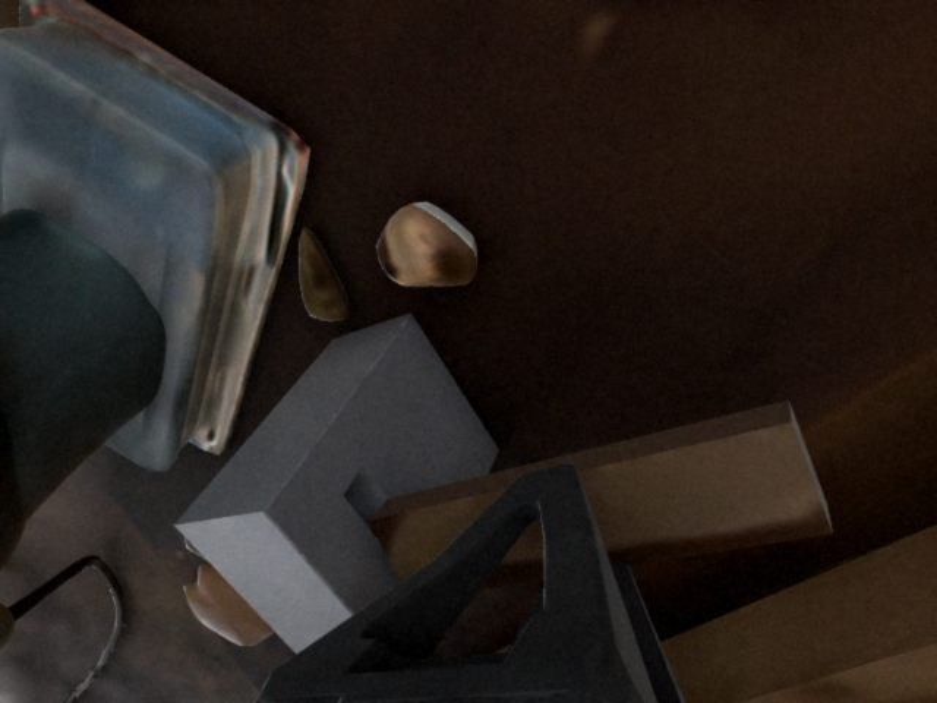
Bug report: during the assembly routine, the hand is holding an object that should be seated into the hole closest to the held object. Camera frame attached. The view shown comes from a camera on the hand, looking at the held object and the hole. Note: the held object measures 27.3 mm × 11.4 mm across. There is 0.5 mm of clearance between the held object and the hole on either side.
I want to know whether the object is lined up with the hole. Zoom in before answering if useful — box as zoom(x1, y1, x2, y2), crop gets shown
zoom(320, 213, 810, 703)
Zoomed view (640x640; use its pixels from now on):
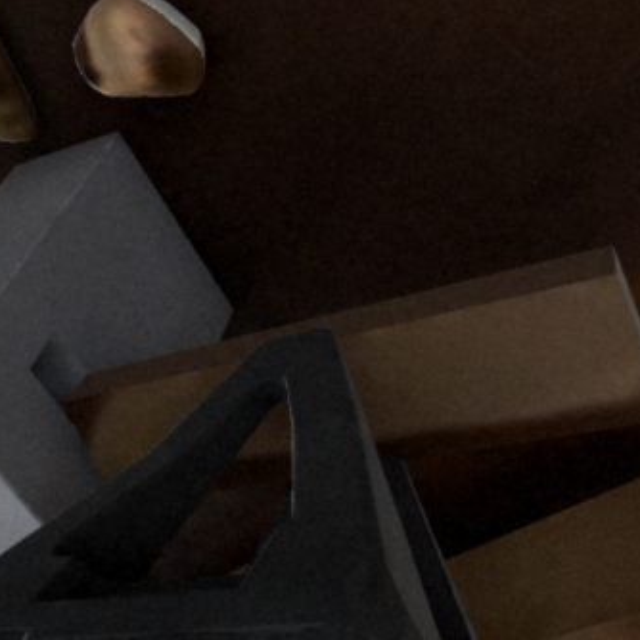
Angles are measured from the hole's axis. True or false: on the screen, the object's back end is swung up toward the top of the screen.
True
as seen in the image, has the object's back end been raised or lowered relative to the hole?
it's been raised.
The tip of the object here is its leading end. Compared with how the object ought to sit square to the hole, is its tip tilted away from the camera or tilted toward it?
Toward it
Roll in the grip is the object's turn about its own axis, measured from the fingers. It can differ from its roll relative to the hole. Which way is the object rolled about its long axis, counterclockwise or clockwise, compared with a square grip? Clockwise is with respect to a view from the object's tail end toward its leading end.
Clockwise
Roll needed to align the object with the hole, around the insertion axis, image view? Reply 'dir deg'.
ccw 14
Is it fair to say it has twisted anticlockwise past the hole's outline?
No
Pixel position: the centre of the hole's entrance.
[76, 392]
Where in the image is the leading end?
[101, 439]
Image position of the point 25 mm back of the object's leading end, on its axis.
[196, 420]
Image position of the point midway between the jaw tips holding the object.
[329, 389]
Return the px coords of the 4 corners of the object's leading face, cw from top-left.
[86, 374], [137, 475], [116, 507], [62, 402]
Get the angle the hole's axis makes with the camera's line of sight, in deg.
47
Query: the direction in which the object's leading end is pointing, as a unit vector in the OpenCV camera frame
[-0.84, 0.29, 0.45]
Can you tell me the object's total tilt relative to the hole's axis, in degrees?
7
